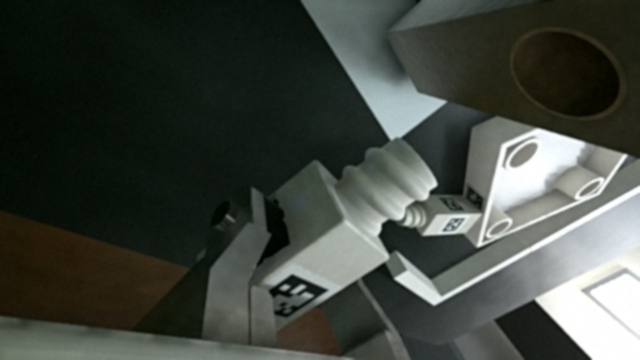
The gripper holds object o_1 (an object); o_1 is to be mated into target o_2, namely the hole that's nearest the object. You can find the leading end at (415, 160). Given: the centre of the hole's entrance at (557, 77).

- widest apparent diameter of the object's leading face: 63 px
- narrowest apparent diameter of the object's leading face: 10 px
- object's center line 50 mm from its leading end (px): (297, 246)
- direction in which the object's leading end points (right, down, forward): [0.77, -0.60, -0.20]
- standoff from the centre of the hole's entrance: 40.7 mm
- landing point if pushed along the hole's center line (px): (539, 70)
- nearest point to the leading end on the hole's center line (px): (425, 170)
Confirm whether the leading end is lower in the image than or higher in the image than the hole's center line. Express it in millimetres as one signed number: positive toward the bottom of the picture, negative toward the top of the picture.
-4.3
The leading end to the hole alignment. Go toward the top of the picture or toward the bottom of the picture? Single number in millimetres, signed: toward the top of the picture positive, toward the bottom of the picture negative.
-4.3
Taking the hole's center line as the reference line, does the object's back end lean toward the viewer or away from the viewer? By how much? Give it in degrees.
toward, 1.4°
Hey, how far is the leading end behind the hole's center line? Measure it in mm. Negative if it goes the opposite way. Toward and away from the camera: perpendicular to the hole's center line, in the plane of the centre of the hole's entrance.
+2.4
